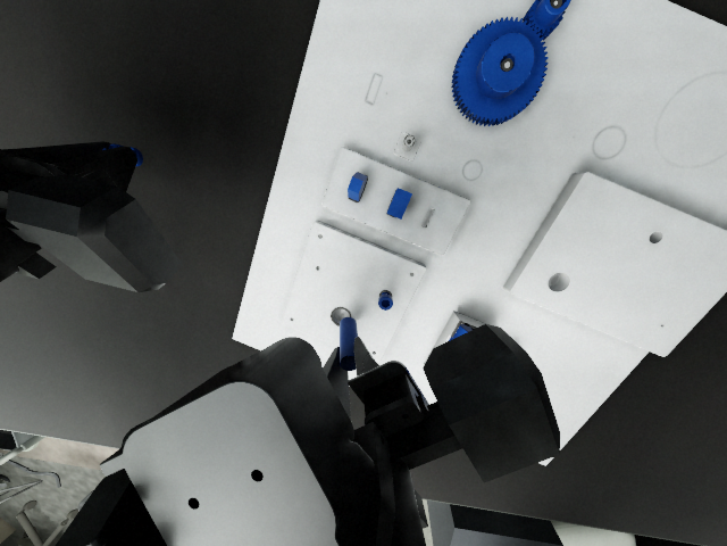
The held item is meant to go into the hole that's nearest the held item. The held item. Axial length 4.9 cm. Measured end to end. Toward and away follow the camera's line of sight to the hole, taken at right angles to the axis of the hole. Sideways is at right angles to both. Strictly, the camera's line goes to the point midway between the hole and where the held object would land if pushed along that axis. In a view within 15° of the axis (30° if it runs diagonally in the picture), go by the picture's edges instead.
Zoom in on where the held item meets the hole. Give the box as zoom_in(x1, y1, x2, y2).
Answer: zoom_in(280, 280, 400, 400)
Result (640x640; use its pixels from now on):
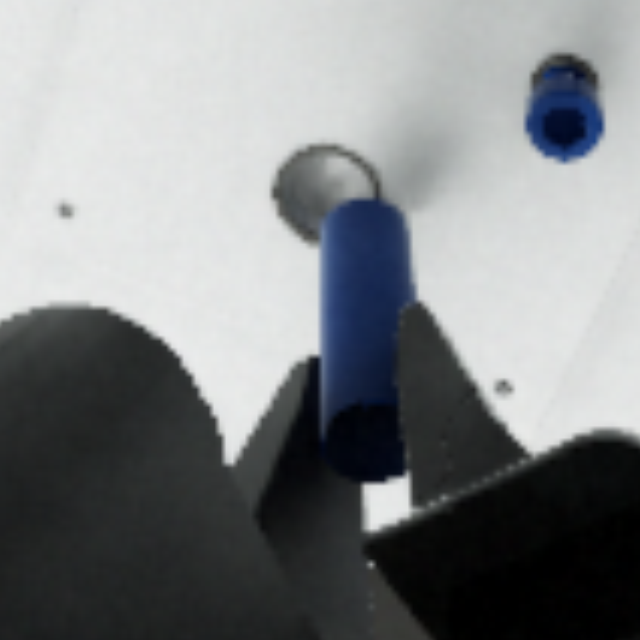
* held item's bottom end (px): (364, 232)
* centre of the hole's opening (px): (327, 196)
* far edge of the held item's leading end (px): (350, 267)
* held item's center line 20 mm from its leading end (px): (369, 307)
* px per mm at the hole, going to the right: 5.4
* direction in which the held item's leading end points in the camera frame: [-0.10, -0.41, 0.91]
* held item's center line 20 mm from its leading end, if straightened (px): (345, 291)
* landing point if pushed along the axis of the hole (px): (372, 208)
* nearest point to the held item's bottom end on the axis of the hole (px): (317, 220)

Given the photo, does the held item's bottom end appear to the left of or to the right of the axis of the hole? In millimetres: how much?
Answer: 8.6 mm right

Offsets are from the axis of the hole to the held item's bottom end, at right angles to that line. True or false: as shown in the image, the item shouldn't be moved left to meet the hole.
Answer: False

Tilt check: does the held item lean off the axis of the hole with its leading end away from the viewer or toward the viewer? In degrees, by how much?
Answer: 5° toward

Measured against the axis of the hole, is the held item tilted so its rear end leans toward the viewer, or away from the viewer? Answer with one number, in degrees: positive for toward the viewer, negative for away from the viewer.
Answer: -5
